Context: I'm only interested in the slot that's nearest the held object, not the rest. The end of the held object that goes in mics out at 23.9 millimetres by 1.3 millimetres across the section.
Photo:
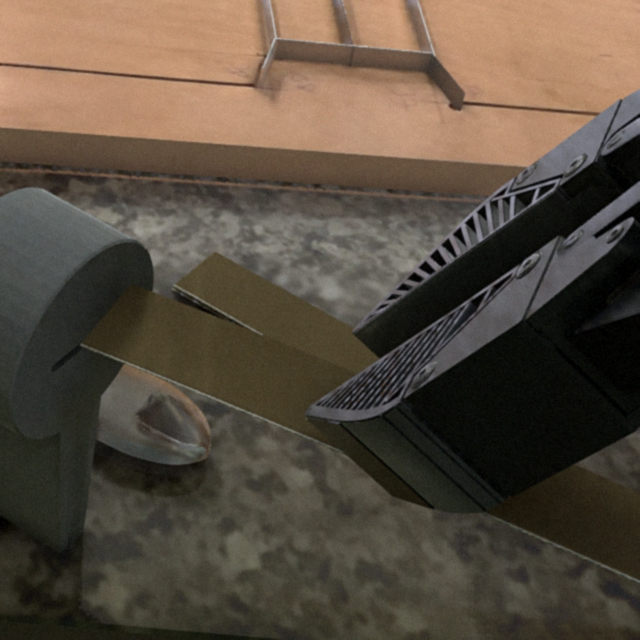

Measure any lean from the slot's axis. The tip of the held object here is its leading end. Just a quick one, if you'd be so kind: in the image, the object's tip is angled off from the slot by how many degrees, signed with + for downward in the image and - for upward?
+7°
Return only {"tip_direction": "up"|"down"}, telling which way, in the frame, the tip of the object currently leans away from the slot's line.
{"tip_direction": "down"}
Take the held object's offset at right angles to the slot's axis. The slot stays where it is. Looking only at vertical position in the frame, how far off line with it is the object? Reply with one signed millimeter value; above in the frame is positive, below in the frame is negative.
+7.7 mm
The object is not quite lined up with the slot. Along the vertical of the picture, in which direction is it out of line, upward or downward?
Upward
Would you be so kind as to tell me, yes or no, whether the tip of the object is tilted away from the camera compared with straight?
No
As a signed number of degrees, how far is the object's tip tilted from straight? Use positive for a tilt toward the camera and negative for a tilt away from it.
+6°
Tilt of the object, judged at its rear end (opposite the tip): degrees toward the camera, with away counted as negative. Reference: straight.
-6°
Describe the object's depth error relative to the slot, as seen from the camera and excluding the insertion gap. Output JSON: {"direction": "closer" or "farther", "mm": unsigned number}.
{"direction": "closer", "mm": 10.1}
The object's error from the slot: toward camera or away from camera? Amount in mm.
Toward camera, 10.1 mm.
